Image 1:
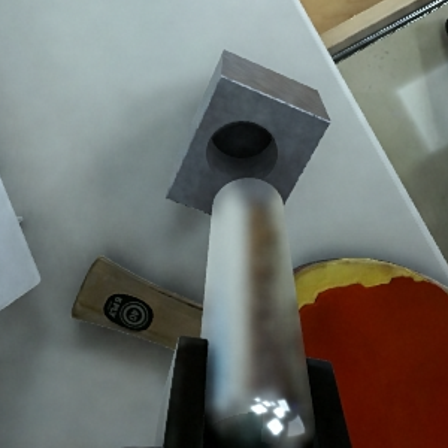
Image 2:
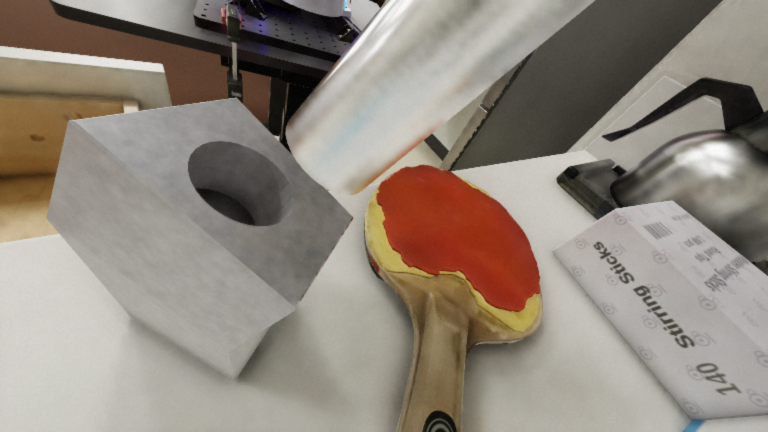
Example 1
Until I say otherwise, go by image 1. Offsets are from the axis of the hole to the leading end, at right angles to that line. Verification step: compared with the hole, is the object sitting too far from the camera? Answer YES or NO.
YES
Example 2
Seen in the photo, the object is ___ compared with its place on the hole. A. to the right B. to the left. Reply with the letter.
A
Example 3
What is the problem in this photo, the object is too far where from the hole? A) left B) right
B
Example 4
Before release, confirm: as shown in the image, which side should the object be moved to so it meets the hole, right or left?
Left
